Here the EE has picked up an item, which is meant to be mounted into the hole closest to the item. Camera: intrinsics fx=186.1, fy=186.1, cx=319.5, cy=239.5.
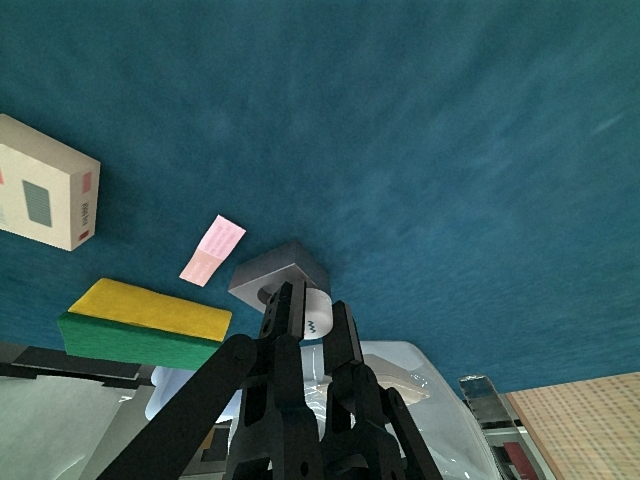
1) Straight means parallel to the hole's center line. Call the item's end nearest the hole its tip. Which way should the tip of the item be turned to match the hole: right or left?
Left
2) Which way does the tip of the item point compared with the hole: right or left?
Right
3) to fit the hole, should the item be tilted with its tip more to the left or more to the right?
left
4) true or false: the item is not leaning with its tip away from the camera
false
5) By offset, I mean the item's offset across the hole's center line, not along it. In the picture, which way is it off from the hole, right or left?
right
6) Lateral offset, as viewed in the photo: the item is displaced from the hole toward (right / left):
Right
